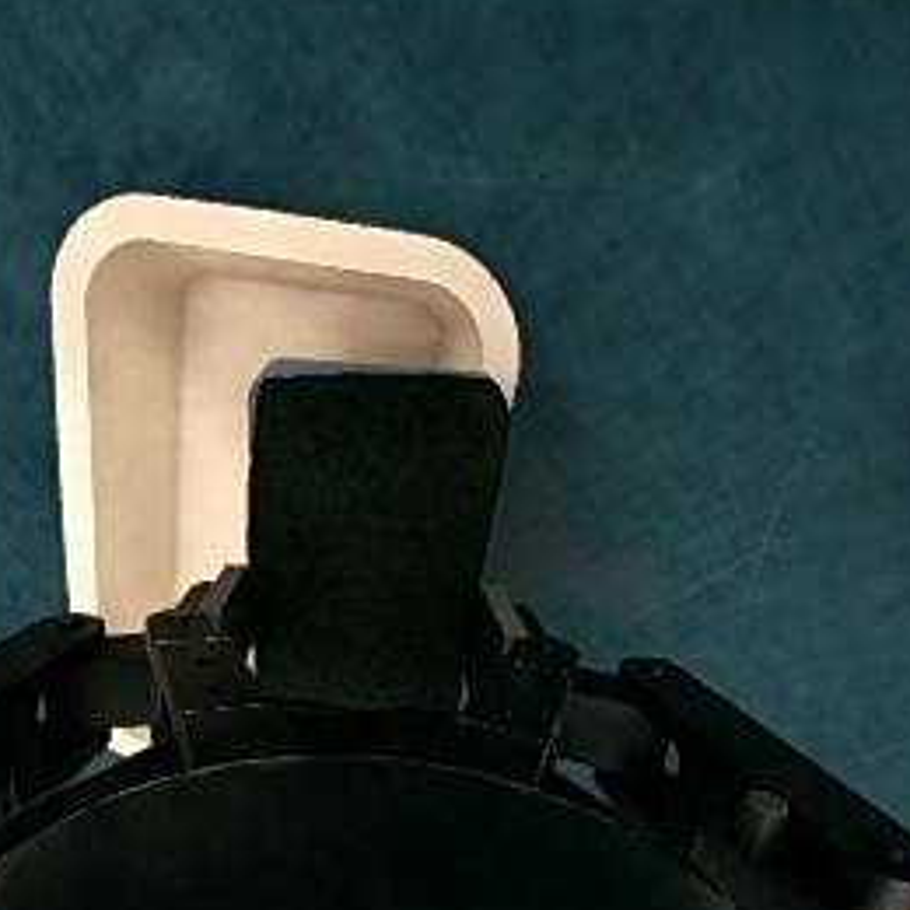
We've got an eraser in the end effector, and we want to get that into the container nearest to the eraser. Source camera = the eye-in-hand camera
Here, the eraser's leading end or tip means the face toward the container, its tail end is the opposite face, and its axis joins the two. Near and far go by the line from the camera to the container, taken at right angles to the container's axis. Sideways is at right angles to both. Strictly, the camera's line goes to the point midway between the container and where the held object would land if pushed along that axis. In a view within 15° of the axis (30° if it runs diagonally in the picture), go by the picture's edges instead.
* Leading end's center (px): (363,571)
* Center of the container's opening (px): (257,559)
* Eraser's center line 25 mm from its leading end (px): (360,625)
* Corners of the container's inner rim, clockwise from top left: (80,219), (498,292), (379,795), (101,731)
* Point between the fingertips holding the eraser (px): (359,615)
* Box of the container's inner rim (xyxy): [80, 219, 498, 795]
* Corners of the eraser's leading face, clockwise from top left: (261,353), (502,371), (435,727), (264,713)
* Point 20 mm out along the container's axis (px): (236,589)
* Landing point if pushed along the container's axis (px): (368,555)
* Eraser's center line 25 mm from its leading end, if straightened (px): (348,616)
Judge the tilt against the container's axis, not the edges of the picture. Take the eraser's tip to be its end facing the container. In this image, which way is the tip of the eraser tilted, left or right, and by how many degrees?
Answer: Left, 8 degrees
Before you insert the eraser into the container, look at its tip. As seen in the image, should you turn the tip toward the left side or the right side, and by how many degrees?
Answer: The right side, 8 degrees
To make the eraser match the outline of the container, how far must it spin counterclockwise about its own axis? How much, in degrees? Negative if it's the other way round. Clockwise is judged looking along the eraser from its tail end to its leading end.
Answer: -4
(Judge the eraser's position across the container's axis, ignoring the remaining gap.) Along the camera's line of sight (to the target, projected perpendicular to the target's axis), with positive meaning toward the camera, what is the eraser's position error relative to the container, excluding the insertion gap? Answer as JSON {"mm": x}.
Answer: {"mm": 17.6}
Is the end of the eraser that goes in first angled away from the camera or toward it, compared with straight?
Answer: toward
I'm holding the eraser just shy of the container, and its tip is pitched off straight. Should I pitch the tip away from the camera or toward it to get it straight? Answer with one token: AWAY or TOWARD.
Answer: AWAY
